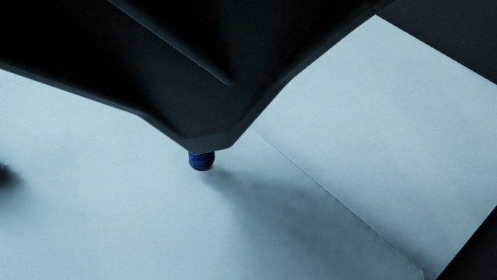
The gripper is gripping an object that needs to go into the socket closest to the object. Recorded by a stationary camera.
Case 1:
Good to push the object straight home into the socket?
No. Tilt the object's top 7 degrees away from the viewer, pivoting on its bottom. Shift the object 4.1 mm away from the viewer. Then guide it straight in.
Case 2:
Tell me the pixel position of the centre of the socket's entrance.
(202, 160)
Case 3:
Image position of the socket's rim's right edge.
(216, 159)
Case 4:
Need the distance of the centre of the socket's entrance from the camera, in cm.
15.3 cm
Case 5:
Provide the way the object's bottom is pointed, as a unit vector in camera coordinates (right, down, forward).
[-0.05, 0.53, 0.85]
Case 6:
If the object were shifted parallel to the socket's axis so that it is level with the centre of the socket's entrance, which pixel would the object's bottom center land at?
(202, 169)
